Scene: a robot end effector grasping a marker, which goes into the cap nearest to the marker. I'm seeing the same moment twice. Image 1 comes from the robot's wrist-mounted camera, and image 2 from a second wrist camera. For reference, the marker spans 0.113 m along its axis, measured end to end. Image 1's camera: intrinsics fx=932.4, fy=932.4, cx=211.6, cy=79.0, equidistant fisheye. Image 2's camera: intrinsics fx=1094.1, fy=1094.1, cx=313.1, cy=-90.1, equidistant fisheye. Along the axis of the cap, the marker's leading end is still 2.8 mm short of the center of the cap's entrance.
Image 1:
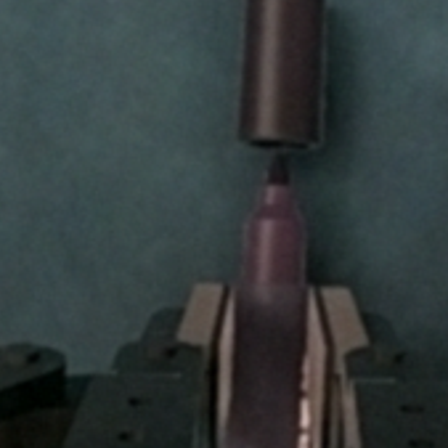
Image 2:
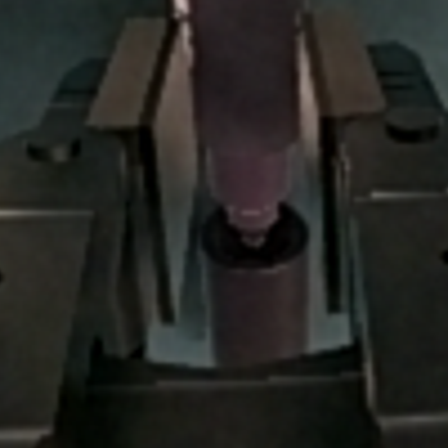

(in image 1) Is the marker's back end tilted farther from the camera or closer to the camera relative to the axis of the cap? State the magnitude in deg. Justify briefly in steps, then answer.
If it were straight, the marker would be seen about 83° from end-on
It's seen about 79° from end-on
Its back end leans 83 - 79 = 4° closer to the camera, so its leading end points farther from the camera
So: Closer, 4°
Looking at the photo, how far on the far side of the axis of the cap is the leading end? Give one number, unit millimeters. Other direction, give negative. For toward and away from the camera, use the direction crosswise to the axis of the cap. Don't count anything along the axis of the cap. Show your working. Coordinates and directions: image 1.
Image 1: leading end at (278, 155), cap at (279, 144)
Image 2: leading end at (254, 243), cap at (254, 232)
Let g be the gap along the axis, d the offset away from image 1's camera, and s the offset to the right in image 1
s ≈ 0.0 mm
In image 1 it looks 2.0 mm out along the axis: 0.99 g + 0.13 d = 2.0
In image 2 it looks -1.7 mm out along the axis: 0.73 g + 0.68 d = -1.7
Solving: g = 2.7 mm, d = -5.4 mm
So: -5.4
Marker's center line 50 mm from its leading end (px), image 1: (265, 411)
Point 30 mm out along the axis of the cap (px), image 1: (271, 292)
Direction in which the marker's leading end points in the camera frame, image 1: [0.06, -0.96, 0.27]
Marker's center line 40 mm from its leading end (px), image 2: (243, 34)
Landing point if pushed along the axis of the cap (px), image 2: (255, 256)
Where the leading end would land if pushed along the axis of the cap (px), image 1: (279, 141)
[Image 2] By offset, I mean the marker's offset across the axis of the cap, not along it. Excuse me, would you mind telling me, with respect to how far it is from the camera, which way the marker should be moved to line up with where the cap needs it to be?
Farther from the camera
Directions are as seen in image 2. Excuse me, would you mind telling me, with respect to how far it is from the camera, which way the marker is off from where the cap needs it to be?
Too near the camera
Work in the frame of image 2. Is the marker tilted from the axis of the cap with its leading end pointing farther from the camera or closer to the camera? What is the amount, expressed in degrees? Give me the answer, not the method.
Farther, 4°
